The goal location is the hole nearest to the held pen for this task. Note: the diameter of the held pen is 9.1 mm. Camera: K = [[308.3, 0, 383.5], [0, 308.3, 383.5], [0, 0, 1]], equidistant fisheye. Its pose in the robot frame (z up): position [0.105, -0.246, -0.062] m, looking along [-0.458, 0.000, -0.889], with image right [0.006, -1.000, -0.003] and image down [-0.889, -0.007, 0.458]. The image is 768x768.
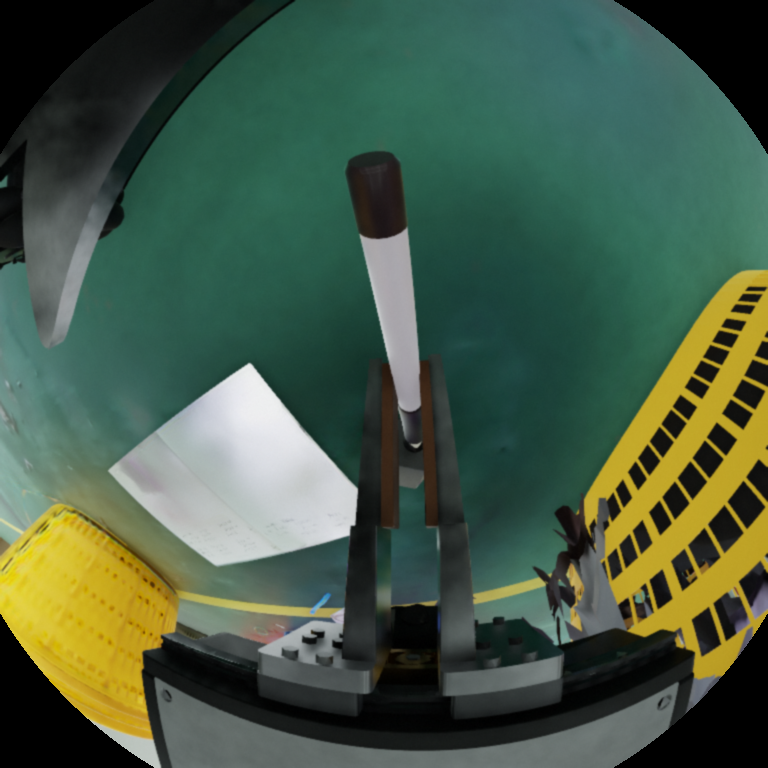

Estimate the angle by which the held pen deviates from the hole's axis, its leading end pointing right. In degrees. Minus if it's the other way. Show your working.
Leading end at (416, 447)
50 mm back along its center line: (411, 409)
If it were straight, that would be at (429, 406)
The difference has a component of 16.8 px left
At about 2.72 px/mm, that's 16.8 / 2.72 = 6.2 mm
Its tail end leans asin(6.2 / 50) = 7° that way, so its leading end points right
Answer: +7
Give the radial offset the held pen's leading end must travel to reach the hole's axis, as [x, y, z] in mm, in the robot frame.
[2.0, 0.8, -3.0]
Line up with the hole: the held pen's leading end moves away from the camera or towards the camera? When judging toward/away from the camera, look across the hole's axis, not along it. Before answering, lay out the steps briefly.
Leading end at (416, 447), hole at (414, 441)
Gap along the axis ≈ 1.1 mm
Pushed straight in, it lands at (416, 448)
Its miss has a component of 5.8 px towards the camera
Scale that way ≈ 1.81 px/mm
Offset = 5.8 / 1.81 = 3.2 mm
Answer: away
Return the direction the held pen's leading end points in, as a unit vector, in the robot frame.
[-0.81, -0.14, -0.56]
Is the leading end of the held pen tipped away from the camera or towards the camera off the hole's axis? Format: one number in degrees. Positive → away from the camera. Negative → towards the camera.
+4
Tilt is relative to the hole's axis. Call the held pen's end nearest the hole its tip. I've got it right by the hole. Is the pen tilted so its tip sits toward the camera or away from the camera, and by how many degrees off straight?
Tip away from the camera, 4°
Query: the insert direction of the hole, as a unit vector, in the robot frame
[-0.84, 0.00, -0.55]
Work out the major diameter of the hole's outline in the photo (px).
23 px
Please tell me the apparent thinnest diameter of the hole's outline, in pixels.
22 px
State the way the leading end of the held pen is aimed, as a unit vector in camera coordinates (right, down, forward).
[0.13, 0.47, 0.87]
